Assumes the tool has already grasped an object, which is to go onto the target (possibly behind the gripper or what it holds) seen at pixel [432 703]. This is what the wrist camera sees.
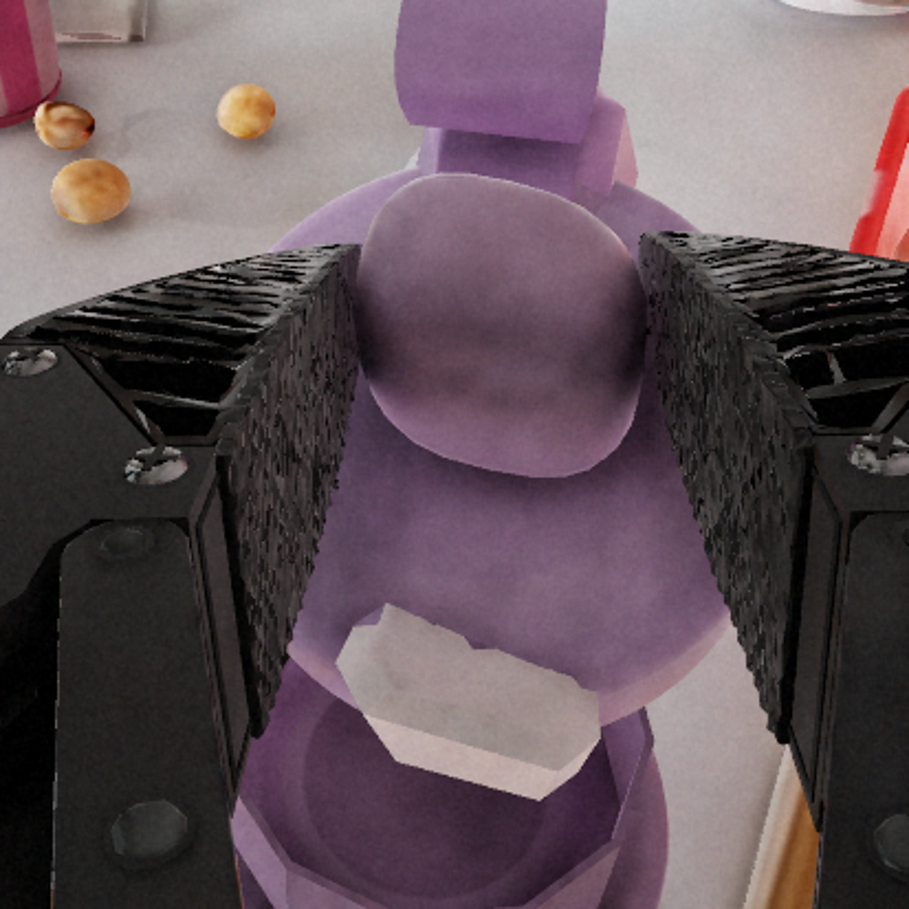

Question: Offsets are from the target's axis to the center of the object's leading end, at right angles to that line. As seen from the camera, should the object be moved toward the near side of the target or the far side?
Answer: near

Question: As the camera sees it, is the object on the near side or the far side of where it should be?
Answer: the far side

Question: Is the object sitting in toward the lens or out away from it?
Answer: out

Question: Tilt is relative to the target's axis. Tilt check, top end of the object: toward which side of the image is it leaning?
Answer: Left

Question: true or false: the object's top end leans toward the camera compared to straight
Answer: true

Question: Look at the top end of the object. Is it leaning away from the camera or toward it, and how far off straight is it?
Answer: Toward the camera, 19 degrees

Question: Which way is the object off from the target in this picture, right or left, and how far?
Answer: Right, 4.3 mm

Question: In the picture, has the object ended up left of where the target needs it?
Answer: No

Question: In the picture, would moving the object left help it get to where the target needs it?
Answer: Yes
